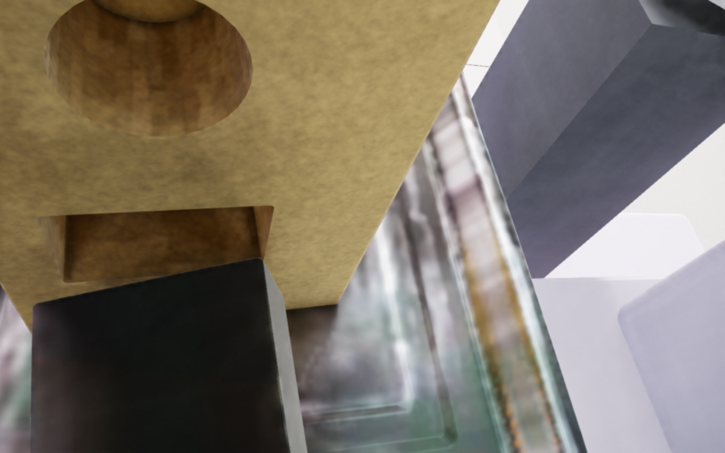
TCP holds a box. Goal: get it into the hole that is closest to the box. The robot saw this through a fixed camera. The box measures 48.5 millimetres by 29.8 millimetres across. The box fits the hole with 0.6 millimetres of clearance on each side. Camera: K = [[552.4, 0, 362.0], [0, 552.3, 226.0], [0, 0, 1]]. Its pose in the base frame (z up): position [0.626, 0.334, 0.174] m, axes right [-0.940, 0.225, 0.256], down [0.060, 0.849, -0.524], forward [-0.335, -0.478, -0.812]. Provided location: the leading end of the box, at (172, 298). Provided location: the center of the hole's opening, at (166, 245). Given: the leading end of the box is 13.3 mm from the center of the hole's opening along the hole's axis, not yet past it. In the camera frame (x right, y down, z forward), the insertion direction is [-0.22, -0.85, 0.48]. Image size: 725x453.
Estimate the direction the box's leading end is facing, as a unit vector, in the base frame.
[0.01, -1.00, 0.07]
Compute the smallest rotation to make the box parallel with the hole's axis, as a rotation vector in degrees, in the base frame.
[4, 0, -1]
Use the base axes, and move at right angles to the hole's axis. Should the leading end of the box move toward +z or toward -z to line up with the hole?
+z
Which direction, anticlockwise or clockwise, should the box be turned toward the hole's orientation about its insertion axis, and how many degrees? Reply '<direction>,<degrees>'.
clockwise,17
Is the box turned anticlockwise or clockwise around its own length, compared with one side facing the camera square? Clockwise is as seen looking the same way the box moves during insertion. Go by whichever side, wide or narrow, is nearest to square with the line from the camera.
Anticlockwise
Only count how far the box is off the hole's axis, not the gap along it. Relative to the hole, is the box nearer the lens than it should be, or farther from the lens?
Farther
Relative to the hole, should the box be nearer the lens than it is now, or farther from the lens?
Nearer
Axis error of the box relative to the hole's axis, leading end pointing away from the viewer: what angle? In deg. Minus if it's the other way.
-4
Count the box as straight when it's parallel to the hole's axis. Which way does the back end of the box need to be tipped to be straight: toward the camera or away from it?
The back end needs to be tipped toward the camera.
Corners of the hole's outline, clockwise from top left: (35, 216), (276, 205), (261, 266), (63, 283)
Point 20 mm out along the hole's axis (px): (171, 322)
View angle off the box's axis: 70°
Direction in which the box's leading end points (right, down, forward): [-0.22, -0.88, 0.41]
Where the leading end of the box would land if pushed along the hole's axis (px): (168, 248)
